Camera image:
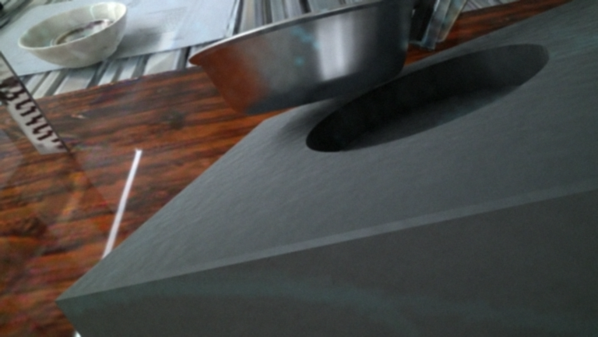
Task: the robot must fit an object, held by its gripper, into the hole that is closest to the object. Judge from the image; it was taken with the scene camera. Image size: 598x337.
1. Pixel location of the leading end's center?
[318, 97]
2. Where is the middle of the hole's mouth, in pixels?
[414, 95]
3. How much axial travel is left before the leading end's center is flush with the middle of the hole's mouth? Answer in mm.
7.6 mm
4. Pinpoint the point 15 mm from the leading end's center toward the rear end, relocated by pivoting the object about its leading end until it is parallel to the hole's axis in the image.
[300, 55]
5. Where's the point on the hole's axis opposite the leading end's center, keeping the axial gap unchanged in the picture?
[405, 70]
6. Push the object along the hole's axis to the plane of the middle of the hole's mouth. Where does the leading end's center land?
[327, 117]
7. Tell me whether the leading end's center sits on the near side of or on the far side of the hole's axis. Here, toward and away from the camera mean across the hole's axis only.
far side
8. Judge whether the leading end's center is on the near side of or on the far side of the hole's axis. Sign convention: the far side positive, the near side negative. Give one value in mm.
18.8
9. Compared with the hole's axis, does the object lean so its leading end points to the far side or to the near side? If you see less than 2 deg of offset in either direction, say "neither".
near side
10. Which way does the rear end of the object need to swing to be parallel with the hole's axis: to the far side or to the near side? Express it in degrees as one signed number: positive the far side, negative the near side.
-7
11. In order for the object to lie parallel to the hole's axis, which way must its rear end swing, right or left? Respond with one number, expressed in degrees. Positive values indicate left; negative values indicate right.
10
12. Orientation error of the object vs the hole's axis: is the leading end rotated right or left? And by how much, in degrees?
10 deg left
